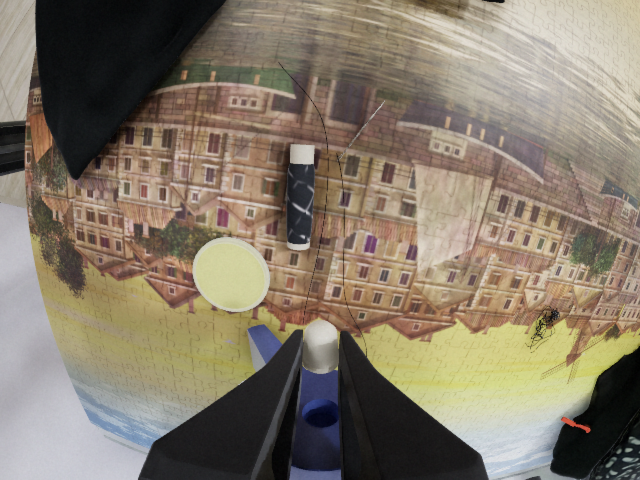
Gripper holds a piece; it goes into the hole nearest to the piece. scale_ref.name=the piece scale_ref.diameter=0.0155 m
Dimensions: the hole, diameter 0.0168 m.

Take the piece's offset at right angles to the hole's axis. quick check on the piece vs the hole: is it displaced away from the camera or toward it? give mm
away from the camera, 5.0 mm

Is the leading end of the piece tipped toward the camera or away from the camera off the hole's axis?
Away

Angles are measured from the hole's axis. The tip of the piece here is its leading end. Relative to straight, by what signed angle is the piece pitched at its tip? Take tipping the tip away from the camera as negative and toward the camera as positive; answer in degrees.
-12°

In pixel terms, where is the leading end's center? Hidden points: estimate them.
(320, 357)

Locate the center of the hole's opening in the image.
(321, 412)

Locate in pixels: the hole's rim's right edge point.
(340, 412)

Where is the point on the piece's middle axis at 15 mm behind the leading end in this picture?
(320, 332)

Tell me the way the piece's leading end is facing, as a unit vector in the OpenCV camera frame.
[0.01, 0.86, 0.51]

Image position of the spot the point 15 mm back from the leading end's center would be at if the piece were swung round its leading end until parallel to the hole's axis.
(320, 327)
